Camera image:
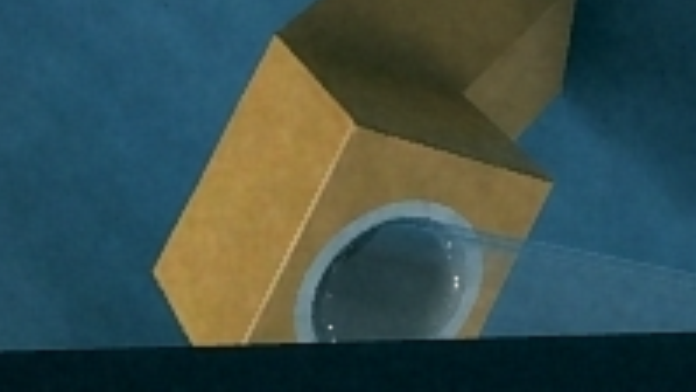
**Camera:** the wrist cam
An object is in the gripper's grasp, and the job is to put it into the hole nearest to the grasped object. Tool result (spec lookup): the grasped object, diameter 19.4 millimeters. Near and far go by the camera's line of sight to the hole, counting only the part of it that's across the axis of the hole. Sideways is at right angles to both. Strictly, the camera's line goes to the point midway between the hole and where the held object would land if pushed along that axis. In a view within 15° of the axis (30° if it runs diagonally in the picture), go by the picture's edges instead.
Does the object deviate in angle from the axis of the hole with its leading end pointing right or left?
left

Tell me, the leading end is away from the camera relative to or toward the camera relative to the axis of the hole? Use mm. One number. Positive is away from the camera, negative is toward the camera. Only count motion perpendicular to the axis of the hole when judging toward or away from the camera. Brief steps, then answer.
Leading end at (390, 295), hole at (391, 292)
Gap along the axis ≈ 5.8 mm
Pushed straight in, it lands at (373, 273)
Its miss has a component of 26.7 px toward the camera
Scale that way ≈ 6.23 px/mm
Offset = 26.7 / 6.23 = 4.3 mm
Final answer: -4.3

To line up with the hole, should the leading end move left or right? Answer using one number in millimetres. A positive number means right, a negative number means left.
0.3

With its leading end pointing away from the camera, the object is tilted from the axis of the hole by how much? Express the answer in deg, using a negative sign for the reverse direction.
7
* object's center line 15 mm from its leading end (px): (460, 313)
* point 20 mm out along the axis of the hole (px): (454, 373)
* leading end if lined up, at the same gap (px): (409, 314)
